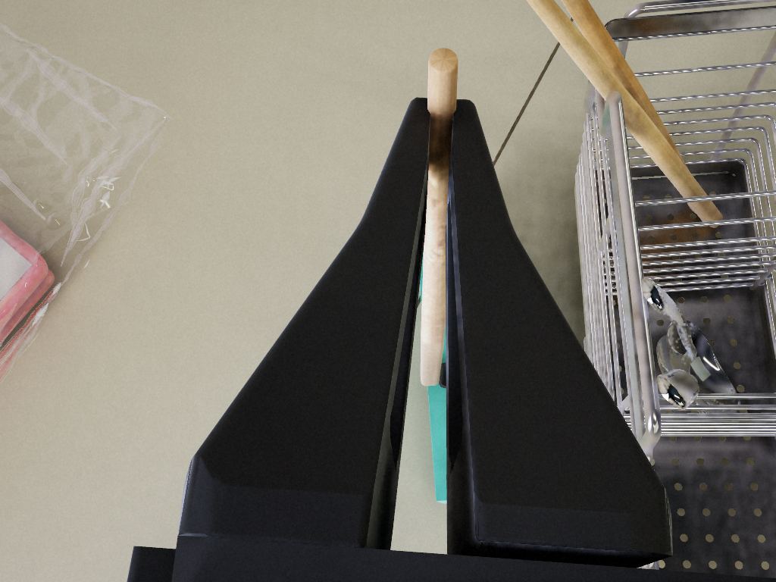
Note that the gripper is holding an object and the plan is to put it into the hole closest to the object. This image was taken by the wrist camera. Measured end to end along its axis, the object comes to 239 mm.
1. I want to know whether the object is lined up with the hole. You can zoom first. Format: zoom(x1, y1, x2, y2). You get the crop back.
zoom(380, 330, 490, 440)
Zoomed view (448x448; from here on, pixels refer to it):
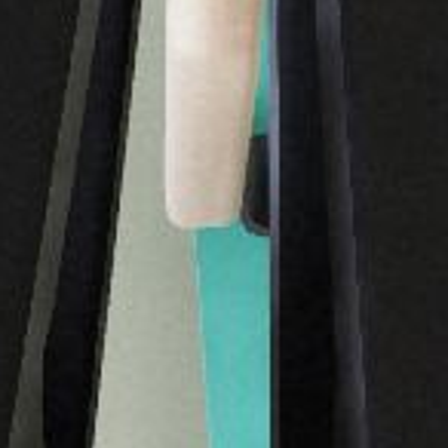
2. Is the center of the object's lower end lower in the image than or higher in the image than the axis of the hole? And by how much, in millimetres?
Lower, 1.2 mm
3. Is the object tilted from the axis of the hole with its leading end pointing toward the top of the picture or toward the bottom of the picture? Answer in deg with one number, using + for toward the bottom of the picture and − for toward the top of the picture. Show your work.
Leading end at (202, 191)
50 mm back along its center line: (207, 91)
If it were straight, that would be at (146, 94)
The difference has a component of 2.0 px toward the top of the picture
At about 9.99 px/mm, that's 2.0 / 9.99 = 0.2 mm
Its back end leans asin(0.2 / 50) = 0° that way
Answer: 0
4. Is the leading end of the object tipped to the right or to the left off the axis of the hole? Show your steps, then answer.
Leading end at (202, 191)
50 mm back along its center line: (207, 91)
If it were straight, that would be at (146, 94)
The difference has a component of 60.7 px to the right
At about 10.16 px/mm, that's 60.7 / 10.16 = 6.0 mm
Its back end leans asin(6.0 / 50) = 7° that way, so its leading end points to the left
Answer: Left
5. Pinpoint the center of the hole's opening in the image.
(289, 183)
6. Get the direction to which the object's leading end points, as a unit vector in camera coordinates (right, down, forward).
[0.05, 0.31, 0.95]
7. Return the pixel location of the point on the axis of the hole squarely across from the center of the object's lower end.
(287, 178)
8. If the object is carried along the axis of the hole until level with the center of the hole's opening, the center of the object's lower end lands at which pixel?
(205, 196)
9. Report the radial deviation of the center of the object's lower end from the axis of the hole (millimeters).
9.8 mm
